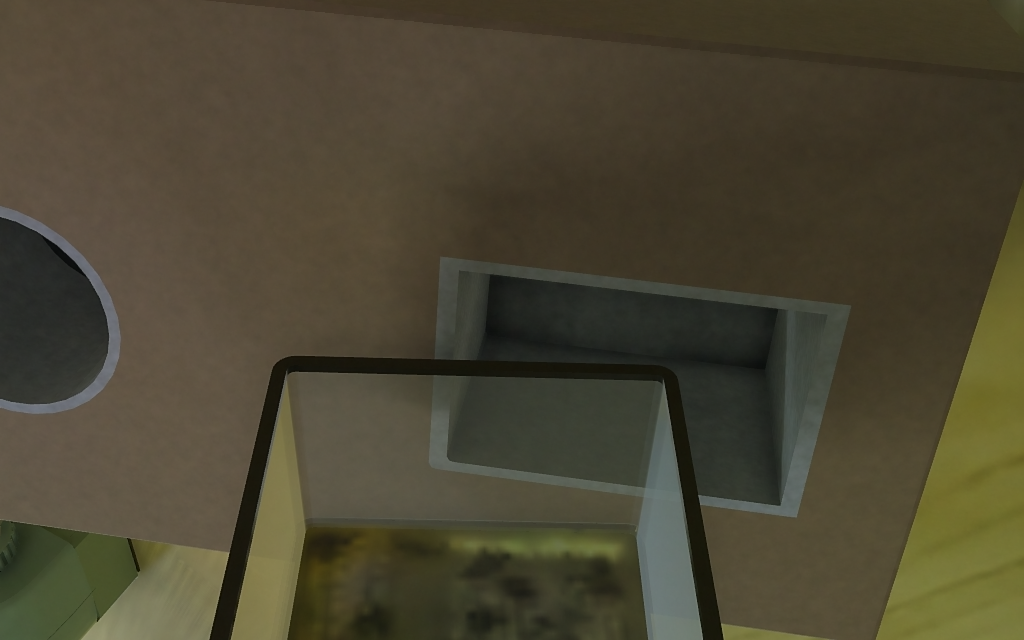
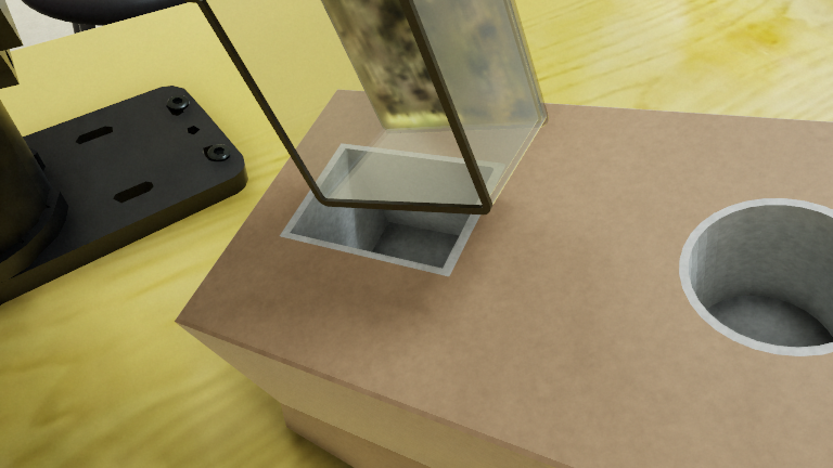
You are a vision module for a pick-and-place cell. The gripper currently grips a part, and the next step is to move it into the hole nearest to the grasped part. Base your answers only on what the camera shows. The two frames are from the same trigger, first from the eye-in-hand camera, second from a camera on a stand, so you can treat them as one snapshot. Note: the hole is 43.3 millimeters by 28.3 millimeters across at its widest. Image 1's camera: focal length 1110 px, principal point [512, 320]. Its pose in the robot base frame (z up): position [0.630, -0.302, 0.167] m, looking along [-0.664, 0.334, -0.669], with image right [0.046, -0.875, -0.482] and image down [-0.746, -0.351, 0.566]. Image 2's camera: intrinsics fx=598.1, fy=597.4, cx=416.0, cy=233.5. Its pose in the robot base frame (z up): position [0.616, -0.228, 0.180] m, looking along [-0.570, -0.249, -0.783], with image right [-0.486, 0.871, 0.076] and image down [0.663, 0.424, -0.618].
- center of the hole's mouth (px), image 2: [388, 201]
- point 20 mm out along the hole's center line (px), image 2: [355, 141]
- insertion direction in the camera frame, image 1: [0.13, -0.50, 0.86]
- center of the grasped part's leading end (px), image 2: [433, 168]
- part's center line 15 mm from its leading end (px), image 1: [468, 553]

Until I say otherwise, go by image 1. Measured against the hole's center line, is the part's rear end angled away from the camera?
yes

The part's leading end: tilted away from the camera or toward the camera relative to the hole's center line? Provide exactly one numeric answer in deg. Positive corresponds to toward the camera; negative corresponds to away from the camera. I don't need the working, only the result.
9
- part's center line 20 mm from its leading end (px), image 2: [394, 82]

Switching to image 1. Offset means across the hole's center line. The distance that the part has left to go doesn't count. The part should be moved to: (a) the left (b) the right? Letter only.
b

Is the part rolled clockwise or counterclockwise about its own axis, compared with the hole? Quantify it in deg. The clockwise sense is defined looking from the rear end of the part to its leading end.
counterclockwise, 1°

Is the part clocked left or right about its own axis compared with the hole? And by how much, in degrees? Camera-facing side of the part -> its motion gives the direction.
left, 1°

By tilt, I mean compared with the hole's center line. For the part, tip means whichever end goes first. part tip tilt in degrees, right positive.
-9

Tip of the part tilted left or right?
Left
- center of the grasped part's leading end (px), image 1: [471, 446]
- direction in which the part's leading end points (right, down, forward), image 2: [0.37, 0.73, 0.58]
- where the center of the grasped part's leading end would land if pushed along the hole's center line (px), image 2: [451, 209]
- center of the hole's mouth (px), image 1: [624, 392]
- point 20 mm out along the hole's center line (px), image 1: [615, 496]
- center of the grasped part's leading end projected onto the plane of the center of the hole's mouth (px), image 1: [489, 380]
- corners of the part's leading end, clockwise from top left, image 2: [388, 132], [551, 125], [495, 217], [323, 208]
